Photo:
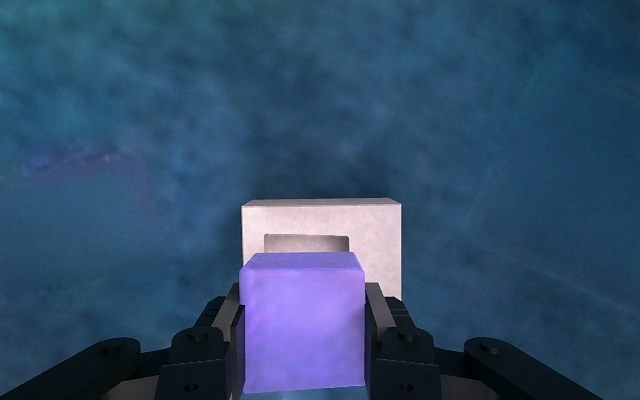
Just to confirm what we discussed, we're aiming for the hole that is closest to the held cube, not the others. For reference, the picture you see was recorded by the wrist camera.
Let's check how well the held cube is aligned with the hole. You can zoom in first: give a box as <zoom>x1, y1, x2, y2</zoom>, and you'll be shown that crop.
<zoom>200, 130, 420, 350</zoom>
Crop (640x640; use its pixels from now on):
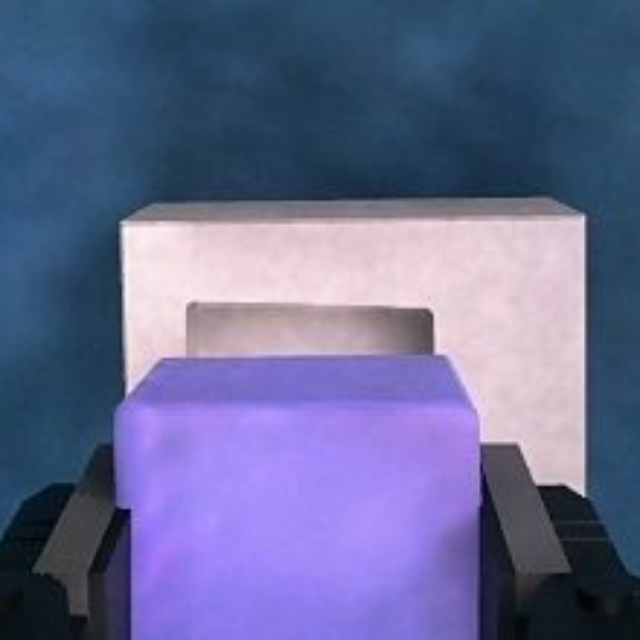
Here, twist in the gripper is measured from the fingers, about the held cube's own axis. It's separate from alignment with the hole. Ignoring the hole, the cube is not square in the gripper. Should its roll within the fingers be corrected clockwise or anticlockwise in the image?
Clockwise
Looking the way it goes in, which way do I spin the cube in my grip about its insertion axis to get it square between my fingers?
Clockwise
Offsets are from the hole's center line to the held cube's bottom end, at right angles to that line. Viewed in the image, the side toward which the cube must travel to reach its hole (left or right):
Left
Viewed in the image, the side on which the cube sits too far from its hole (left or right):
Right
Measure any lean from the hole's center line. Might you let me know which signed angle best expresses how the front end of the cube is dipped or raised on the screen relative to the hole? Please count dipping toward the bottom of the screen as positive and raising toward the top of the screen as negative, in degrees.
+2°
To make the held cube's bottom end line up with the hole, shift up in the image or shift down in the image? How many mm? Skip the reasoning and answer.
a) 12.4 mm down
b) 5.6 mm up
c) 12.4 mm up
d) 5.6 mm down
d
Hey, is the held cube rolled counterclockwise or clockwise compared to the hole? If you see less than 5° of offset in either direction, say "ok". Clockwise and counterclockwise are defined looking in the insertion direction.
ok
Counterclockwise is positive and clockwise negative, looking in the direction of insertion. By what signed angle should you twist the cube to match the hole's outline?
-2°
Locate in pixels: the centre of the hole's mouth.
x=310, y=421
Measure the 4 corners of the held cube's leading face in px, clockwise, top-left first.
x=152, y=358, x=452, y=343, x=464, y=623, x=167, y=638
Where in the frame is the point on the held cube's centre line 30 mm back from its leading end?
x=304, y=567
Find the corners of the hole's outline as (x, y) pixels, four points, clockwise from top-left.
x=181, y=302, x=436, y=298, x=438, y=539, x=187, y=543
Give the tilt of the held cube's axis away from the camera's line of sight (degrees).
15°
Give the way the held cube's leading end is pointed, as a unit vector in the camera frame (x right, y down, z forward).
[-0.01, -0.05, 1.00]
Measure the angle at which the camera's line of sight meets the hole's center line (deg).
14°
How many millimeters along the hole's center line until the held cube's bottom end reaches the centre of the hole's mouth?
Unclear when looking along the axis: about 41 to 65 mm. A look from the side would help.
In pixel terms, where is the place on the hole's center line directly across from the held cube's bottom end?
x=300, y=533
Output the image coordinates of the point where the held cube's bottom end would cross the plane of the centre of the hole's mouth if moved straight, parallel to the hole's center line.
x=317, y=389
